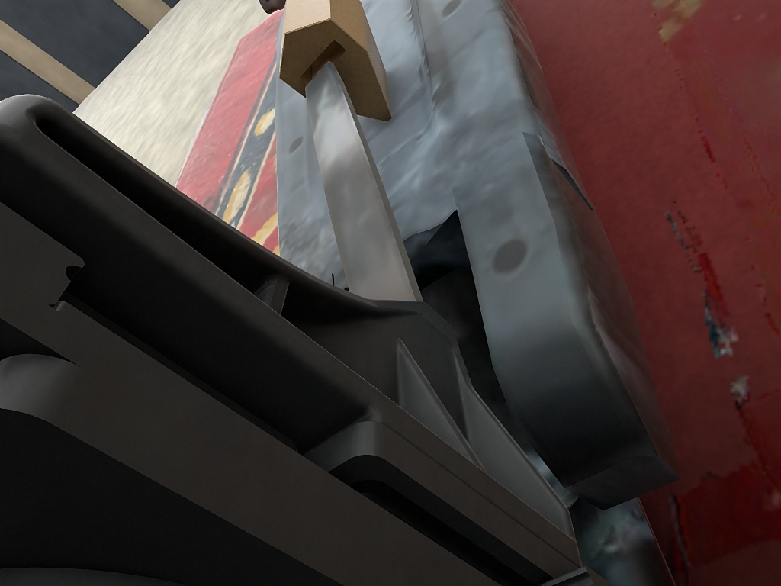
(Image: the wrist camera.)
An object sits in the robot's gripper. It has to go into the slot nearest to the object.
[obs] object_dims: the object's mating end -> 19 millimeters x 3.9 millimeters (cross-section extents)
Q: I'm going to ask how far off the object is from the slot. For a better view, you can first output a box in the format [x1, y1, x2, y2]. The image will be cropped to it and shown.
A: [240, 10, 410, 180]
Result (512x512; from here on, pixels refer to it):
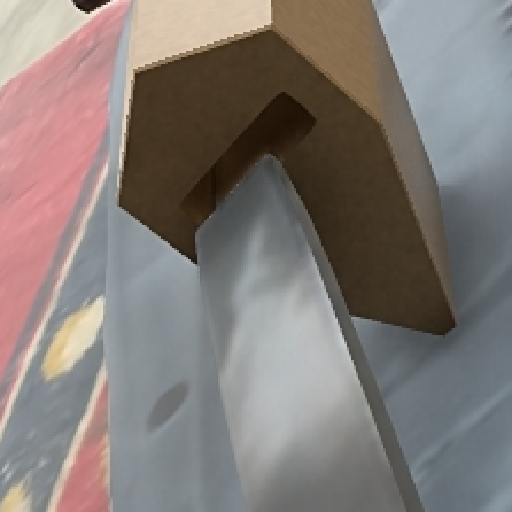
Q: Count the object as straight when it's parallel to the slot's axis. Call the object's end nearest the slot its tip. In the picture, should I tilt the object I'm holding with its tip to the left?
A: No
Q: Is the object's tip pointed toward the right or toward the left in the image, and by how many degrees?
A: Toward the left, 9°
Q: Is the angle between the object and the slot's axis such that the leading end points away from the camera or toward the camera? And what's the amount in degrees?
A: Toward, 6°
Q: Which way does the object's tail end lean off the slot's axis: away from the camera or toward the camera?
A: Away
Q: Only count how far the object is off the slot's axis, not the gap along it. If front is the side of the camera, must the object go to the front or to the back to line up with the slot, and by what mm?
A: To the front, 2.6 mm.
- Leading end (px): [236, 196]
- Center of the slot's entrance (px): [247, 164]
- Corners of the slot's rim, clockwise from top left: [281, 87], [320, 120], [214, 237], [175, 206]
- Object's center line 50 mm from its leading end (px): [309, 447]
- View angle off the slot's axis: 26°
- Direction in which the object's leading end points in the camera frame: [-0.23, -0.78, 0.58]
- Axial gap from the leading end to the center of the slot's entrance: 3.8 mm
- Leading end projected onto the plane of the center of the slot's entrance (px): [236, 182]
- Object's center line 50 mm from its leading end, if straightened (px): [239, 413]
